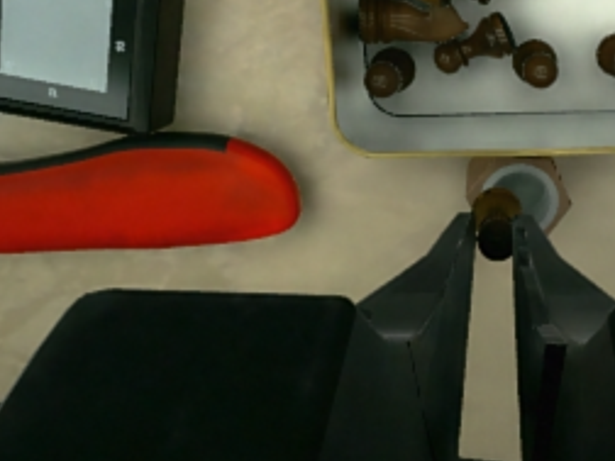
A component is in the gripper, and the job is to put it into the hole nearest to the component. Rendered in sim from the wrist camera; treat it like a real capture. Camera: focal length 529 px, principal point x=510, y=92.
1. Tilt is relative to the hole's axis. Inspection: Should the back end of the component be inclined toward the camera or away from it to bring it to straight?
The back end should be inclined 4° away from the camera.
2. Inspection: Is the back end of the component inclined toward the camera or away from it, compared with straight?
The back end is inclined 4° toward the camera.
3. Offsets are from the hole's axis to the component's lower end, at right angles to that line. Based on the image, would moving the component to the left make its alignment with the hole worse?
Yes
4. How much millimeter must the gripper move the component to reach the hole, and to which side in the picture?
7 mm to the right
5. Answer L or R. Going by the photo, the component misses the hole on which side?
L
